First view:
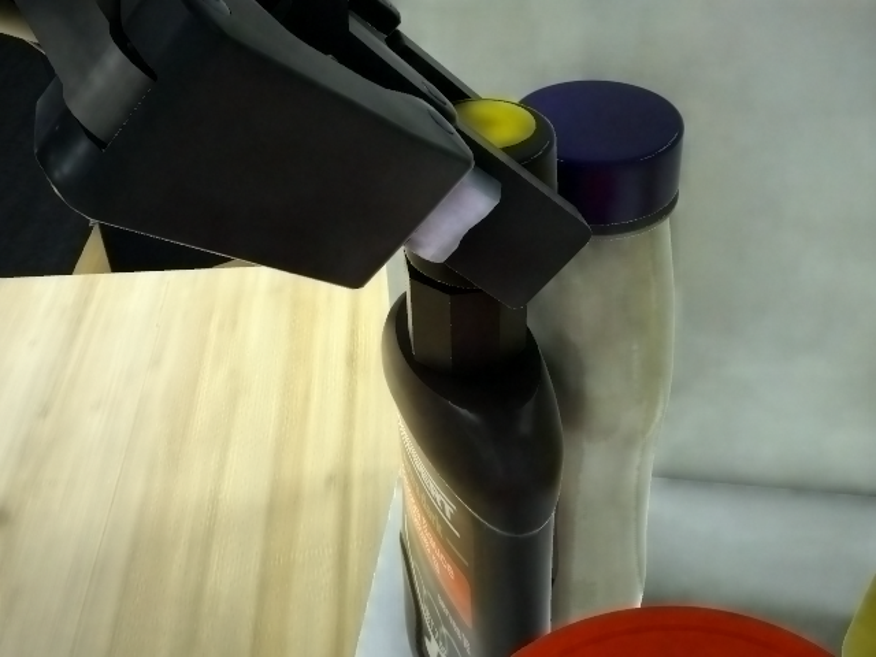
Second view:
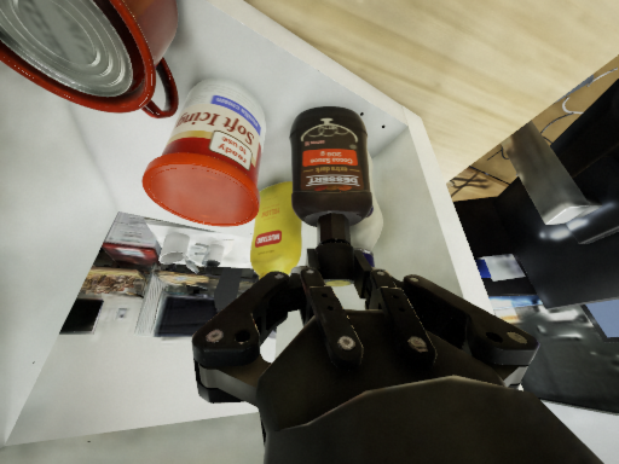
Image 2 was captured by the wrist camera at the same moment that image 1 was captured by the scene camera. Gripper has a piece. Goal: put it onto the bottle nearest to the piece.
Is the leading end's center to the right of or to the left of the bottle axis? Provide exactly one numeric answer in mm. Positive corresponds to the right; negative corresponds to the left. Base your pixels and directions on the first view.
3
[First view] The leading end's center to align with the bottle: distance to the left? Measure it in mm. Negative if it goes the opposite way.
3
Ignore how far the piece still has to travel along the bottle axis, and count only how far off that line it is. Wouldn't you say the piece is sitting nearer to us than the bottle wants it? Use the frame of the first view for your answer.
No
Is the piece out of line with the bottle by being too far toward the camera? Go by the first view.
No
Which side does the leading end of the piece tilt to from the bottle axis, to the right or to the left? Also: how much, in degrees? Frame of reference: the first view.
Left, 1°
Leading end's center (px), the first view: [480, 243]
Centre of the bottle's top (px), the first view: [464, 256]
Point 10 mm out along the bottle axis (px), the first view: [464, 216]
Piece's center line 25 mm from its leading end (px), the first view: [481, 135]
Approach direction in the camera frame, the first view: [0.03, 0.77, 0.64]
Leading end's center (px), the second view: [333, 250]
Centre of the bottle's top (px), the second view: [333, 245]
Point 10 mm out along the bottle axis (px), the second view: [334, 257]
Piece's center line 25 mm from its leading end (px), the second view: [335, 281]
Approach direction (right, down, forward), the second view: [0.00, -0.89, 0.46]
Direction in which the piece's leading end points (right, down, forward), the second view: [0.00, -0.90, 0.44]
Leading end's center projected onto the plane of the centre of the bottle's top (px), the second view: [333, 247]
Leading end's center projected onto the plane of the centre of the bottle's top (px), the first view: [481, 252]
